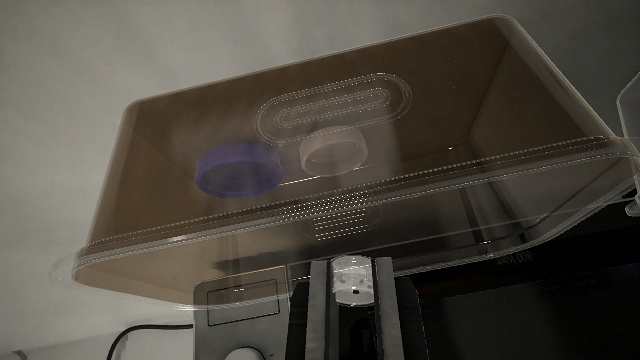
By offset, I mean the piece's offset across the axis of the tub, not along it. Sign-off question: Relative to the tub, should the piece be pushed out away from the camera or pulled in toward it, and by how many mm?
Out away from the camera, 4.7 mm
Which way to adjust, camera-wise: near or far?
Far.
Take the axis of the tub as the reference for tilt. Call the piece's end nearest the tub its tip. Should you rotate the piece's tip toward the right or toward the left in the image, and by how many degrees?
Toward the left, 11.8°
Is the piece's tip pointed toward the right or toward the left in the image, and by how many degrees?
Toward the right, 11.8°
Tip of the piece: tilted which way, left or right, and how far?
11.8° to the right
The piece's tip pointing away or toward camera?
away
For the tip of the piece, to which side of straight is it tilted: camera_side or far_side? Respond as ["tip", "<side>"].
["tip", "far_side"]
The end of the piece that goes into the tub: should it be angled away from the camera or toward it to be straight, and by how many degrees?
Toward the camera, 12.6°
